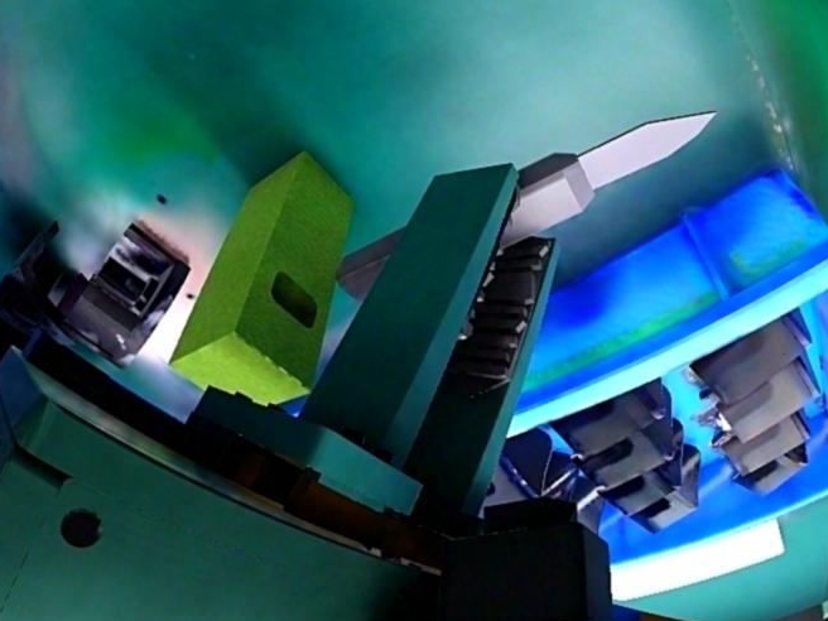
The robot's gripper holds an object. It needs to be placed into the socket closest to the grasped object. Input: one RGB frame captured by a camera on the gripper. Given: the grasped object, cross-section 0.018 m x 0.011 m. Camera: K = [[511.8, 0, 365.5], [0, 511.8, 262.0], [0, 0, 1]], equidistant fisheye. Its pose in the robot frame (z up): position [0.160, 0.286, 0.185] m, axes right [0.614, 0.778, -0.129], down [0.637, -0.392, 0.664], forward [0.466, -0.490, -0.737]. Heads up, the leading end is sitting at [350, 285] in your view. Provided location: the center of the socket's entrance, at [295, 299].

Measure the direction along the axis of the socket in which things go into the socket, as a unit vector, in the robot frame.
[0.00, -1.00, 0.00]

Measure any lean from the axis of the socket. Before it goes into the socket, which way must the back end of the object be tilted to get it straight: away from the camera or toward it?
The back end must be tilted 3° toward the camera.

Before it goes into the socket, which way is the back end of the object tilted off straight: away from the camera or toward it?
The back end is tilted 3° away from the camera.

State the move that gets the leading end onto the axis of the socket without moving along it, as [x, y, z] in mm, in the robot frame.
[-2.8, 0.0, -2.3]

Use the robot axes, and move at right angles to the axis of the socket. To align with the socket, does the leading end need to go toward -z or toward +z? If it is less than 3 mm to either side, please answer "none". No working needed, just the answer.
none

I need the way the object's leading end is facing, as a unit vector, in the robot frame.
[-0.04, -1.00, 0.04]

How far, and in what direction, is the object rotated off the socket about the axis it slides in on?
10 degrees counterclockwise

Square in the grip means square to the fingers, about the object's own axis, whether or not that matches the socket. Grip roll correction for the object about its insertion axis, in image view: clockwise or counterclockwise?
clockwise

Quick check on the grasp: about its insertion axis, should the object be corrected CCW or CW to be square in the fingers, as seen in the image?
CW
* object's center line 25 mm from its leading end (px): [420, 252]
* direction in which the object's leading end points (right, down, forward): [-0.81, 0.39, 0.44]
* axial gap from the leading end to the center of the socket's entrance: 22.0 mm
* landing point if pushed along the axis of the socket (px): [299, 310]
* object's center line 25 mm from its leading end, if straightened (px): [418, 252]
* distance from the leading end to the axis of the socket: 3.7 mm
